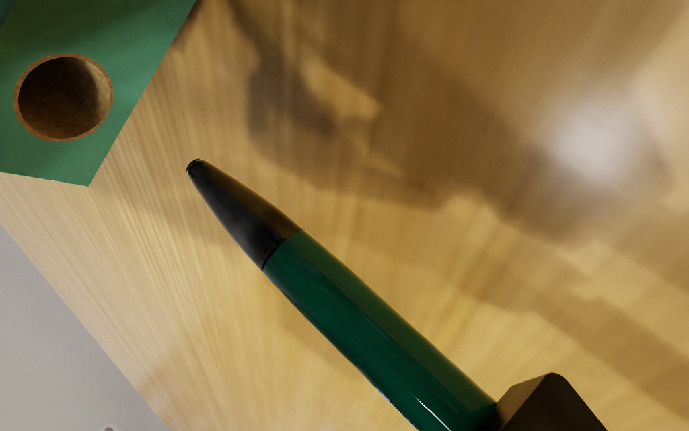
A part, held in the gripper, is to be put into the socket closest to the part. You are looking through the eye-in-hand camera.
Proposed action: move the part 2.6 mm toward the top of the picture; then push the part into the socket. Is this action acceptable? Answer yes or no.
No. That move goes the wrong way. Swing the part's tail end 9° toward the top of the picture, pivoting on its leading end. Shift the part 2.6 mm toward the bottom of the picture. Then slide it straight in.

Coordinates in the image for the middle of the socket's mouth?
x=68, y=99

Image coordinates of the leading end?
x=193, y=164

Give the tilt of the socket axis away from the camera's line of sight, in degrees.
40

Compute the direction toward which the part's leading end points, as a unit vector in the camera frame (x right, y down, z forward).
[-0.74, -0.65, 0.19]

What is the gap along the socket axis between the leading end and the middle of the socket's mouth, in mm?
28.9

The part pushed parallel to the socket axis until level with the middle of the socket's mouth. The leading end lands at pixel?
x=76, y=88
